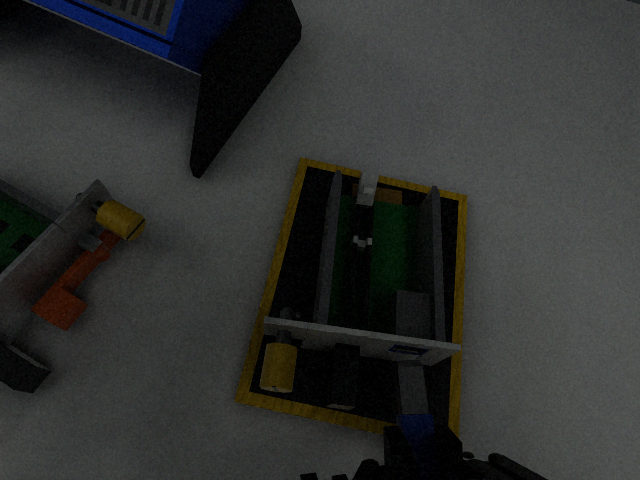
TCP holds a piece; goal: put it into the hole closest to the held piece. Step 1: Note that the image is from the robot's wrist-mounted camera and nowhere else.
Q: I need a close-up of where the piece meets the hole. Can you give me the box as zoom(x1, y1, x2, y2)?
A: zoom(340, 310, 500, 470)
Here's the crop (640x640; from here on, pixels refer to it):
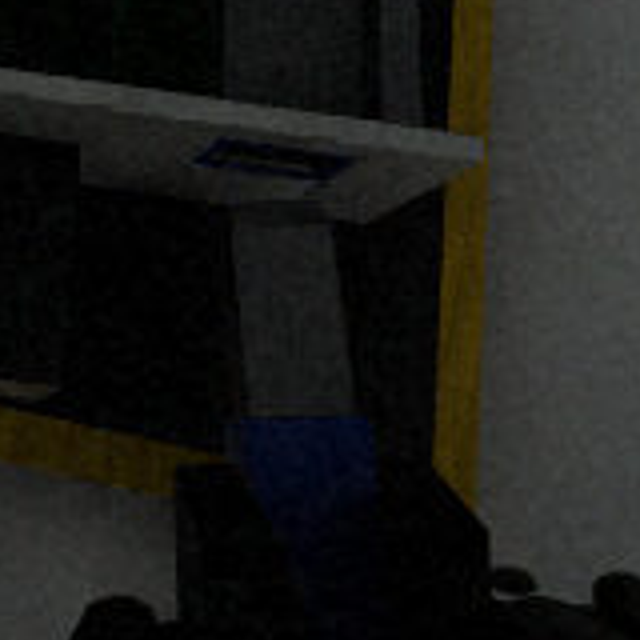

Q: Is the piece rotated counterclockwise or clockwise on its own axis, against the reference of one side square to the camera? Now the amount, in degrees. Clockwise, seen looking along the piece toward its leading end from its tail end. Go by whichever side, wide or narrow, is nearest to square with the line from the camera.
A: clockwise, 13.1 degrees

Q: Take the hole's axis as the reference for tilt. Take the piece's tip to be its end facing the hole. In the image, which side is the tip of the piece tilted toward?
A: Left

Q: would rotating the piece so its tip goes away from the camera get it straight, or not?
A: yes

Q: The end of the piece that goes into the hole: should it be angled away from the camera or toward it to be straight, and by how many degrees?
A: Away from the camera, 5.3°

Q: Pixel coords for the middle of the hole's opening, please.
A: (274, 161)

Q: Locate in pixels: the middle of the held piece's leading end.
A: (269, 205)

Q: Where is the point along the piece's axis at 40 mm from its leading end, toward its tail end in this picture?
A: (314, 590)

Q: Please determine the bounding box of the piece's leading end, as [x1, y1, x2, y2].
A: [216, 198, 323, 211]

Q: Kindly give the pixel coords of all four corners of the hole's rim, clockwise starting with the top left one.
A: (208, 163), (232, 144), (343, 159), (314, 178)

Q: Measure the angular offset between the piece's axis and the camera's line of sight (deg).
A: 82.5 degrees

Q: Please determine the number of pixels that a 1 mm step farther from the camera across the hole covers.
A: 2.1

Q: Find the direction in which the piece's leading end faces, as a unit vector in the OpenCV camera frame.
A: [-0.03, -0.91, 0.42]

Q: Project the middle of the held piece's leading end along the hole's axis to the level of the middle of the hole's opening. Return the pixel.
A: (269, 154)

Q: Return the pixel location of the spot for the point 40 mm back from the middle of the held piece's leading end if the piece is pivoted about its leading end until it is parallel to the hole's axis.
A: (266, 588)

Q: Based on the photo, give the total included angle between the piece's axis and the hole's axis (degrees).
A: 8.8 degrees
